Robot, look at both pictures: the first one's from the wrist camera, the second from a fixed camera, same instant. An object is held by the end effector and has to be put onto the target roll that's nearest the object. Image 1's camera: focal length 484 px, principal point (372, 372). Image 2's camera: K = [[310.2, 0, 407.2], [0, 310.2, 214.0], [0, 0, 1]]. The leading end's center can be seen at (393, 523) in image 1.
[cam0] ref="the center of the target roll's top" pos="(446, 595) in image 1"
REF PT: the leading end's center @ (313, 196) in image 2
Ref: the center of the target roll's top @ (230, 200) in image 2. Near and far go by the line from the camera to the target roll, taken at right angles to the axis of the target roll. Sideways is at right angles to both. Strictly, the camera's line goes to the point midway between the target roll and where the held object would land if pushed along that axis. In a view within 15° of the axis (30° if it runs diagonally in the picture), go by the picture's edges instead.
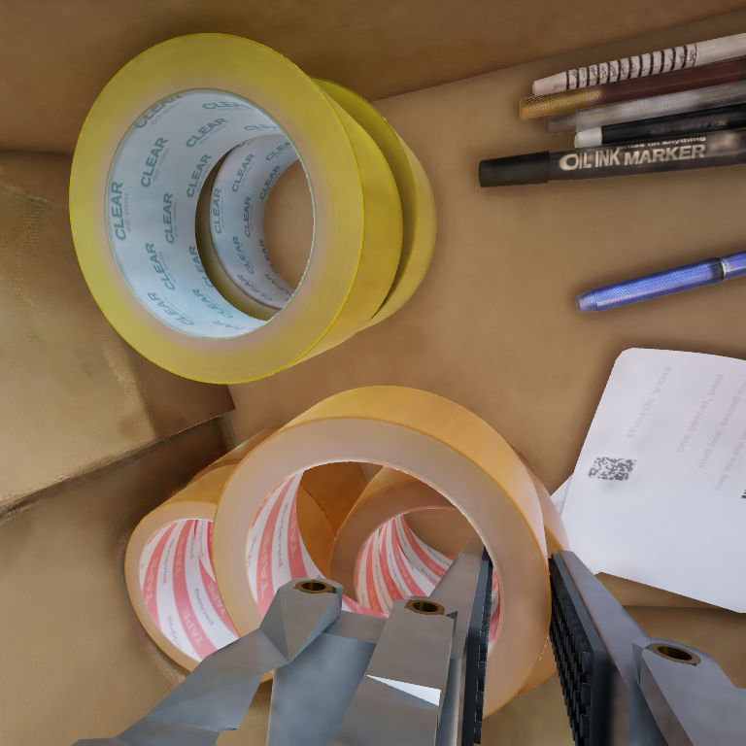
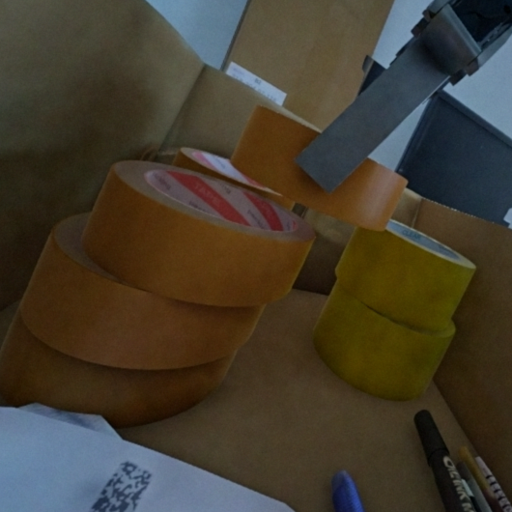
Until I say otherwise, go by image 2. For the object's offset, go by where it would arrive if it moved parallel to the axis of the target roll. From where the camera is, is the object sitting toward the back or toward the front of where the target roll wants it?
back

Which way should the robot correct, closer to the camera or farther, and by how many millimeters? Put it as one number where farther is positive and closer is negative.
-13.8 mm

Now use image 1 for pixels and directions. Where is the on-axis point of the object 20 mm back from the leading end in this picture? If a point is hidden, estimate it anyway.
(378, 554)

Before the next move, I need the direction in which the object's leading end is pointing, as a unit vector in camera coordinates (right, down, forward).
[0.27, -0.20, 0.94]

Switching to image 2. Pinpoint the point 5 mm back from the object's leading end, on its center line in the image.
(317, 189)

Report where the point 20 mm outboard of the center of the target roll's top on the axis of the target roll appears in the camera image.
(245, 168)

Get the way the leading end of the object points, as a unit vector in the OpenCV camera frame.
[-0.44, 0.90, 0.05]

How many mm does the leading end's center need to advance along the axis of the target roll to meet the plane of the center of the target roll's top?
18.8 mm

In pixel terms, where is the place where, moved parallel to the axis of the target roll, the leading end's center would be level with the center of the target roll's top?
(301, 222)

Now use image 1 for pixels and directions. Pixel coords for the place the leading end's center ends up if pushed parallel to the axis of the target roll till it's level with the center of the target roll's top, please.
(404, 499)
